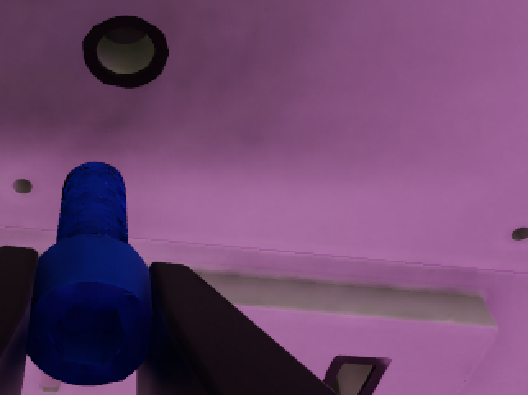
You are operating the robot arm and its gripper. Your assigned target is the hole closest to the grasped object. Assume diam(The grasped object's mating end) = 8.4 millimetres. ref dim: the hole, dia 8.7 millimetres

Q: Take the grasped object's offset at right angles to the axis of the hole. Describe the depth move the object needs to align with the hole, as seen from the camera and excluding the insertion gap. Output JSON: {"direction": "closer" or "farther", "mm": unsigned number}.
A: {"direction": "closer", "mm": 8}

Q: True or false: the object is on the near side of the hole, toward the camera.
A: False

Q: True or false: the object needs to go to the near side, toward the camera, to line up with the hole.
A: True

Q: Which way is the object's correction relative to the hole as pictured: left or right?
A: Right

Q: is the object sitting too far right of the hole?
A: no

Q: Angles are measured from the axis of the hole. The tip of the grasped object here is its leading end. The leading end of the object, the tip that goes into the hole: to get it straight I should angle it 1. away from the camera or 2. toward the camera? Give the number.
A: 2
